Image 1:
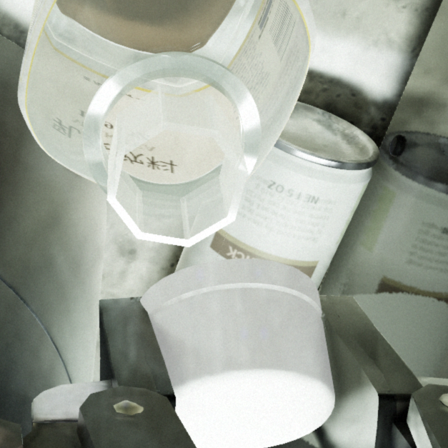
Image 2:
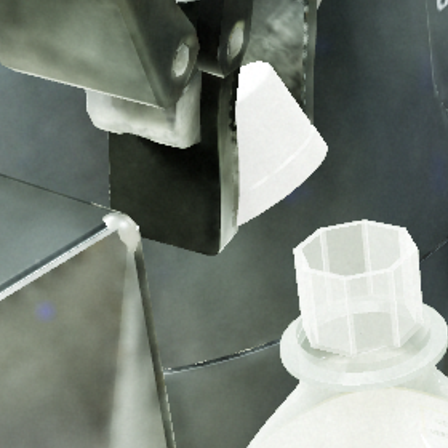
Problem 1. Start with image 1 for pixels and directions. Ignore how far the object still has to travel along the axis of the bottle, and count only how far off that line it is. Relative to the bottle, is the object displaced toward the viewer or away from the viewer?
Away from the viewer
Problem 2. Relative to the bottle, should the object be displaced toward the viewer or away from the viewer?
Toward the viewer
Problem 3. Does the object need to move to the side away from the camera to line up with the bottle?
No
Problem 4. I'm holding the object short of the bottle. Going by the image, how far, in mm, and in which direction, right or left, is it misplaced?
5 mm, right
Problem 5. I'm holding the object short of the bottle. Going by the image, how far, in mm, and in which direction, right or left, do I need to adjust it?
5 mm, left
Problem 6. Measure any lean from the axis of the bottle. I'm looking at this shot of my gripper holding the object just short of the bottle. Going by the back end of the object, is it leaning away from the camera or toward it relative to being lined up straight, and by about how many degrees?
Away from the camera, 28°
